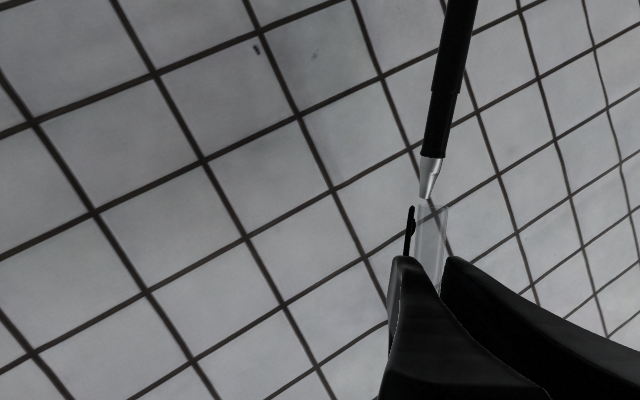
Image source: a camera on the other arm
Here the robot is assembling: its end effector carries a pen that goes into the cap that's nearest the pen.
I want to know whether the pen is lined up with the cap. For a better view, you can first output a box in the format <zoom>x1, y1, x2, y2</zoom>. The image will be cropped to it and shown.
<zoom>360, 100, 480, 220</zoom>
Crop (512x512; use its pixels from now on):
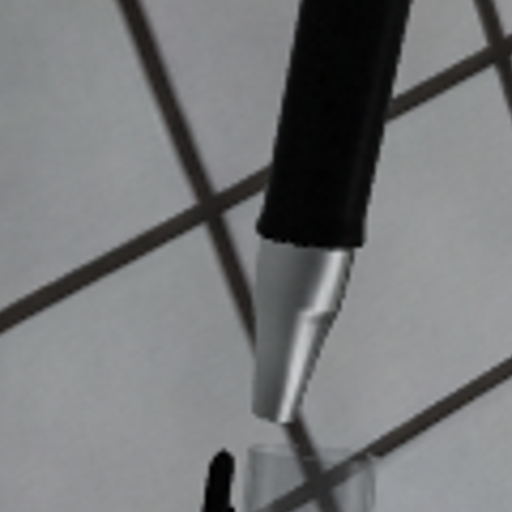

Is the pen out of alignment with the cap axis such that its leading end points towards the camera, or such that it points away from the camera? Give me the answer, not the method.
away

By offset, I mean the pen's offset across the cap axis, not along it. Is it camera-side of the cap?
No.

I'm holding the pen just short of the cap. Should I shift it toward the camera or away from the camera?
I should shift it toward the camera.

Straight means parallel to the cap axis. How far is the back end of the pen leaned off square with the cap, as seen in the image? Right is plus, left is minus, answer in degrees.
6°

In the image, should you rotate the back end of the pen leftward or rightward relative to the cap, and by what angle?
Leftward, 6°

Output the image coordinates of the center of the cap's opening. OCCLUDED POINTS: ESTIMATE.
(312, 452)

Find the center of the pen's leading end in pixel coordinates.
(272, 419)

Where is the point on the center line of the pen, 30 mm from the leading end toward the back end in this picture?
(344, 55)

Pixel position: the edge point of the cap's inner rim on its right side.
(373, 457)

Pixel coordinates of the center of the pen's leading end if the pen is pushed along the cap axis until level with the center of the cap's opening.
(271, 435)
